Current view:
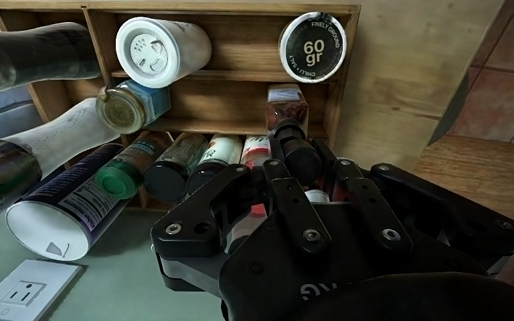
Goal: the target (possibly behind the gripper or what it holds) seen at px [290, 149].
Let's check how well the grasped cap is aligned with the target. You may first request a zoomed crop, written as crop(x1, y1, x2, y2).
crop(250, 100, 350, 200)
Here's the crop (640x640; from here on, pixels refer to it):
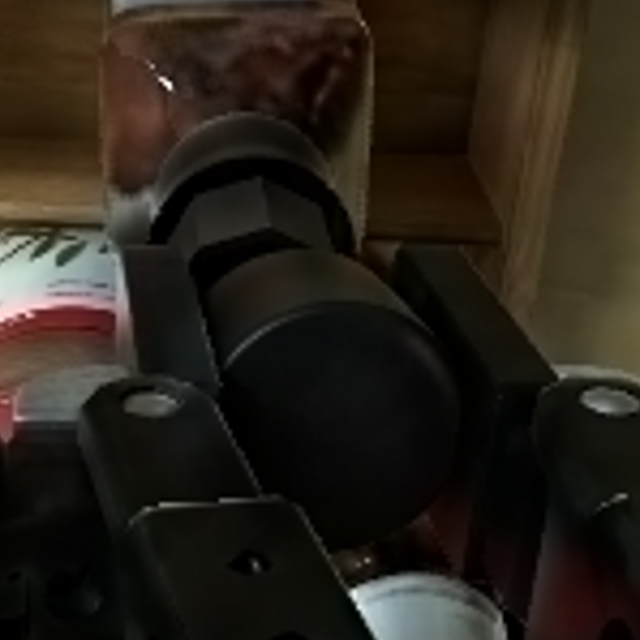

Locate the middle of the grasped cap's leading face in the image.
(293, 362)

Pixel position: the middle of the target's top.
(256, 314)

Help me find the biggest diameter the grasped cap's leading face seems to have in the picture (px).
239

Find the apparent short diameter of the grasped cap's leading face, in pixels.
217

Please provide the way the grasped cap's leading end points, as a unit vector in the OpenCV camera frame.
[-0.03, -0.36, 0.93]

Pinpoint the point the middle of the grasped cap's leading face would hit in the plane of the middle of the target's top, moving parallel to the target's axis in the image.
(286, 325)

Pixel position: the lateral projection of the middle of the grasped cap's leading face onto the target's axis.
(262, 351)

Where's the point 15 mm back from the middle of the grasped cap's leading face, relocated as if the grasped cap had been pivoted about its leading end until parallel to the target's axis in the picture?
(306, 432)

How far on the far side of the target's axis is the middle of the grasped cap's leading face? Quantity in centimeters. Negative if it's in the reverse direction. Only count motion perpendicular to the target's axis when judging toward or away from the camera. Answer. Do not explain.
0.2

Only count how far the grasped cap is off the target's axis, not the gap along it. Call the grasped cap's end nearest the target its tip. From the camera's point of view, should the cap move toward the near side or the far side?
Toward the near side.

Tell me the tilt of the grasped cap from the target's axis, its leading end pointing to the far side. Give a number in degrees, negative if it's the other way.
6.6
